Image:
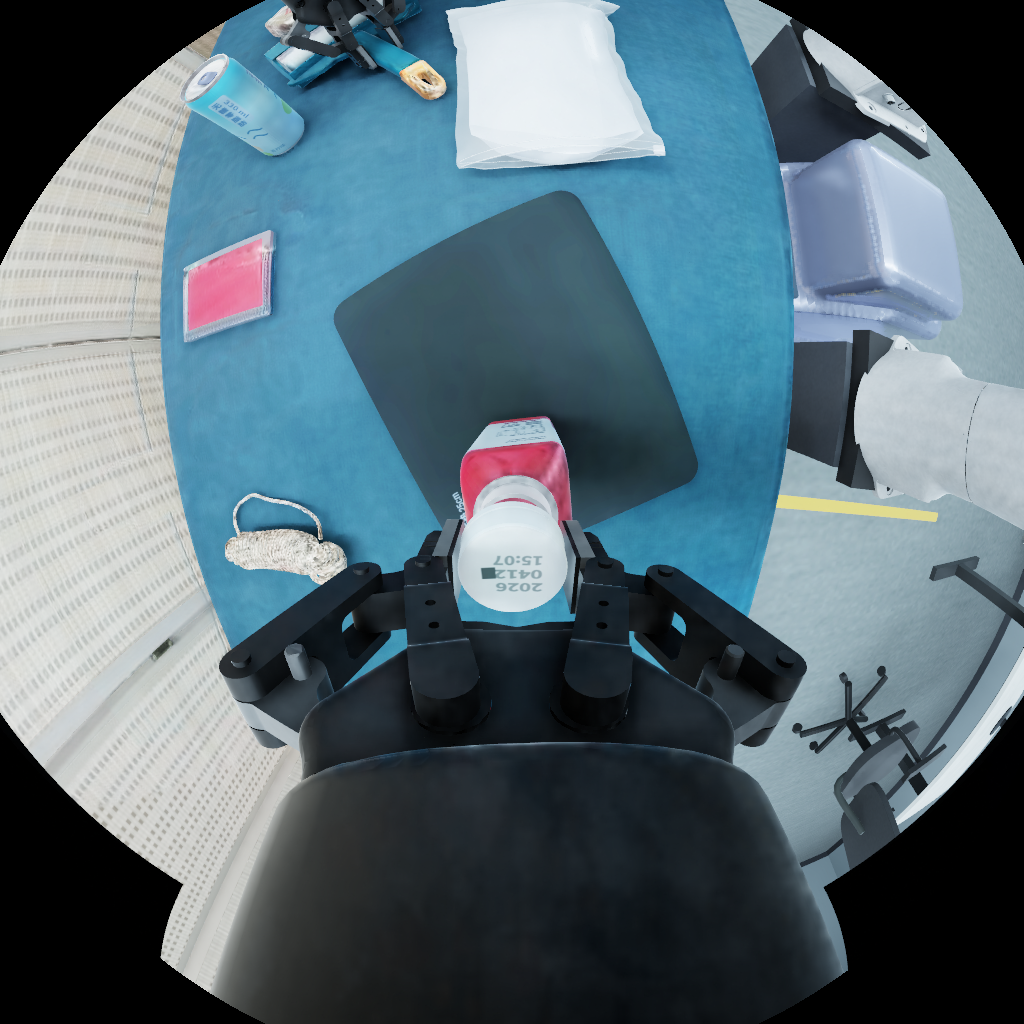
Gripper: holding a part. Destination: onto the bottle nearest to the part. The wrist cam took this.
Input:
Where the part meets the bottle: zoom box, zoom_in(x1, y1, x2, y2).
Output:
zoom_in(400, 430, 590, 620)
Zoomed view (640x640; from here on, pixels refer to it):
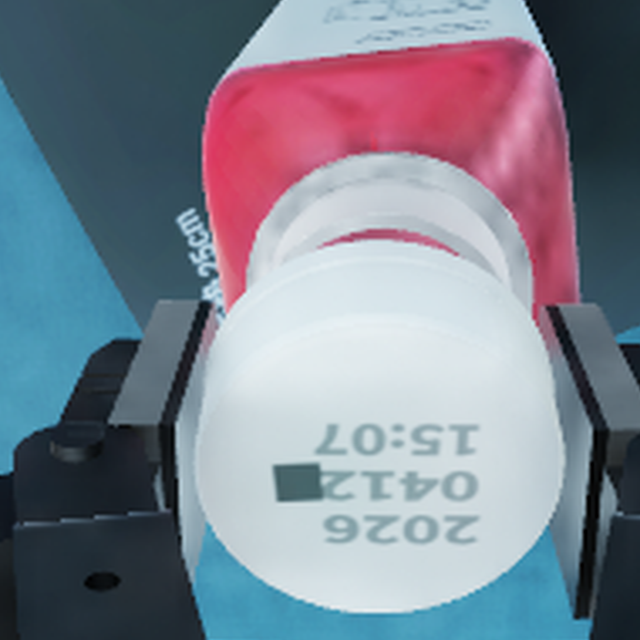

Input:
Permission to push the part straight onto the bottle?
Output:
Not yet. Tilt the part's tail end 4.2 deg to the left and 7.9 deg toward the viewer, pivoting on its leading end. Then push it straight on.

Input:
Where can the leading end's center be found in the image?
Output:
x=377, y=394

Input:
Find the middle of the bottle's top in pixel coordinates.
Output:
x=384, y=340

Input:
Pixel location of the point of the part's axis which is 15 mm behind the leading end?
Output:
x=379, y=471

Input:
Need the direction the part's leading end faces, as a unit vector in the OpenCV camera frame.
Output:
[-0.01, -0.48, 0.88]

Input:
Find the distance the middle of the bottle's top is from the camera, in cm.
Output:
16.9 cm

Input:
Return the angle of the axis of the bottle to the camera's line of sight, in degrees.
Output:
23.0 deg

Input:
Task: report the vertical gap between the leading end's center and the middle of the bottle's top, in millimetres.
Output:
17.0 mm

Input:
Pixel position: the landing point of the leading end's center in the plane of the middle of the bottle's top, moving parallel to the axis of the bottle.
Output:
x=384, y=337
